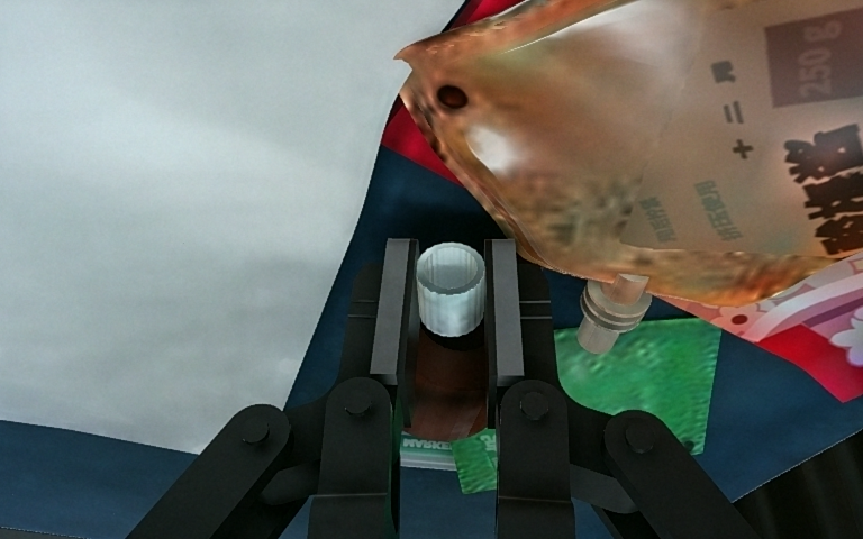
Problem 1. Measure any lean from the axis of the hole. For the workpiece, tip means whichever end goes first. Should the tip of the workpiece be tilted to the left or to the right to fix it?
The tip should be tilted to the left.
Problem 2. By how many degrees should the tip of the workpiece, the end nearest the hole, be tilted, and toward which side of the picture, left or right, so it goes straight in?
12° to the left
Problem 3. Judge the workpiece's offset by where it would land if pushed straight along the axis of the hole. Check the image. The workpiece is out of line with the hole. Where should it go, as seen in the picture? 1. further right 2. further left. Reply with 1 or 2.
1
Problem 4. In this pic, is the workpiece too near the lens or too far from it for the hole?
Too near
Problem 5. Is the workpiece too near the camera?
Yes
